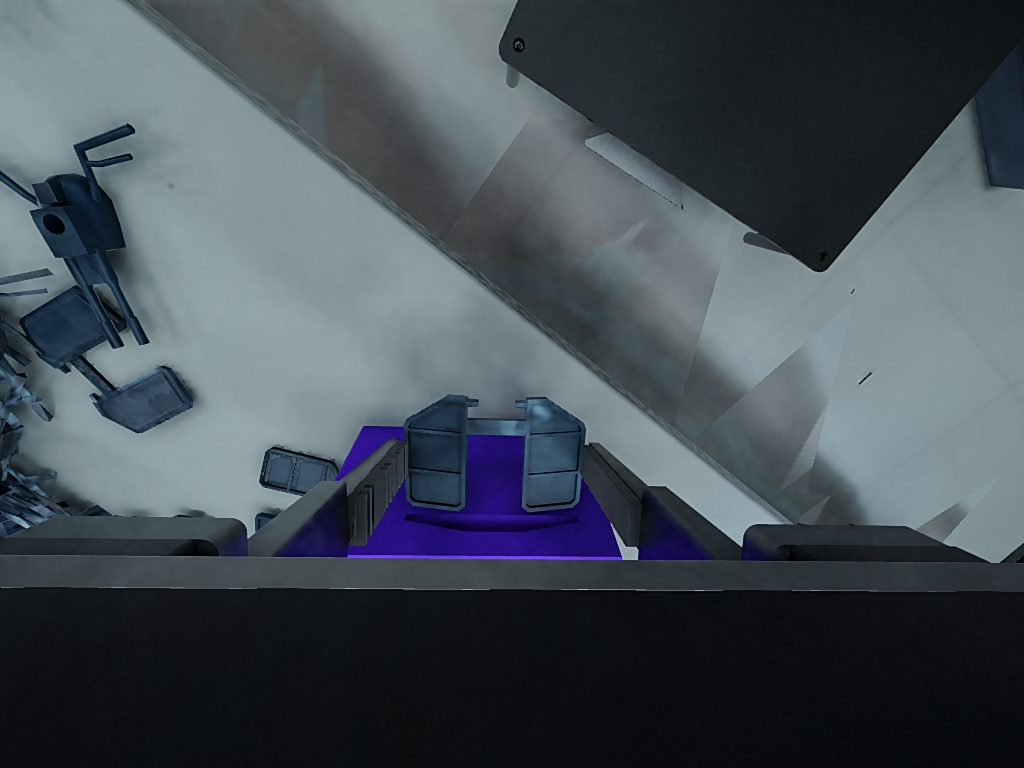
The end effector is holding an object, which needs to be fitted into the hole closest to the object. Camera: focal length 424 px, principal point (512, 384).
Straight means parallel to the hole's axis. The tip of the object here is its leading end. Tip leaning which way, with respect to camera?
Toward the camera.

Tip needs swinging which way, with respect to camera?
Away from the camera.

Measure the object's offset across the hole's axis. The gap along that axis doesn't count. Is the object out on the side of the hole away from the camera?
Yes
